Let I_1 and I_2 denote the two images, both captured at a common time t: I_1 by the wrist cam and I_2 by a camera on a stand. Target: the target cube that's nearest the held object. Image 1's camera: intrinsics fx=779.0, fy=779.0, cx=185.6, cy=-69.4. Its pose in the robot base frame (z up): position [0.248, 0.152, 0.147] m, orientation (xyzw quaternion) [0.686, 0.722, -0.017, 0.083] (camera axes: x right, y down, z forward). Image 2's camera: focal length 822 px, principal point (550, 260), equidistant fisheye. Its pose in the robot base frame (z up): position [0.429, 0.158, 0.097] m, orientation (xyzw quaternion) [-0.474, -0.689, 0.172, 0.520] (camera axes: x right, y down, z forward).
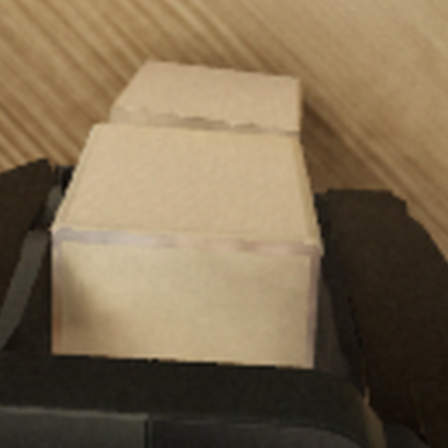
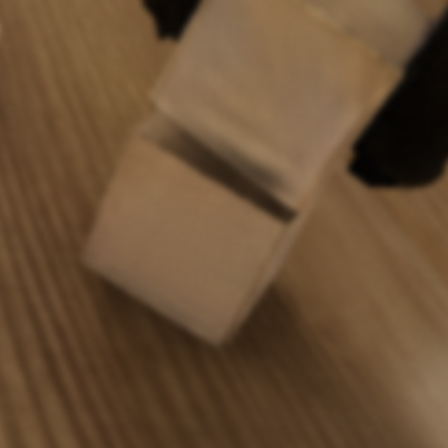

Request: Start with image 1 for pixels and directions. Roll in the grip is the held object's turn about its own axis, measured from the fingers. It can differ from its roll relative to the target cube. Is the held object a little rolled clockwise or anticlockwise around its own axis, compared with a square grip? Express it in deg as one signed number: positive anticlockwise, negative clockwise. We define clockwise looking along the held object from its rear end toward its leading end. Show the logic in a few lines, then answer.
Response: Across its leading end, its midline runs from (89, 217) to (297, 233)
Square in the fingers, that would run from (89, 220) to (297, 230)
So it's rolled about 2° clockwise
Answer: -2

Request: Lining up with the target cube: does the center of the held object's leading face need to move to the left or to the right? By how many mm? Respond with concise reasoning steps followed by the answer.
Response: Leading end at (192, 225), target cube at (196, 206)
Gap along the axis ≈ 5.4 mm
Pushed straight on, it lands at (197, 209)
Its miss has a component of 2.1 px to the right
Scale that way ≈ 6.4 px/mm
Offset = 2.1 / 6.4 = 0.3 mm
Answer: left, 0.3 mm
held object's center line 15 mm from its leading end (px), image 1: (188, 285)
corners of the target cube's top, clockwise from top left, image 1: (108, 106), (302, 130), (285, 308), (96, 279)
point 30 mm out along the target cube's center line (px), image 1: (163, 316)
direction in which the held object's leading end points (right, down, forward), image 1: [0.05, -0.15, 0.99]
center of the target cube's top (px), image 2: (241, 145)
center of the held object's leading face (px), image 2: (254, 121)
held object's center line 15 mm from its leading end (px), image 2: (298, 53)
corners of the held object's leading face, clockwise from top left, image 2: (138, 100), (219, 43), (353, 140), (299, 217)
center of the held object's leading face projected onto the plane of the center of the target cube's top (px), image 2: (241, 146)
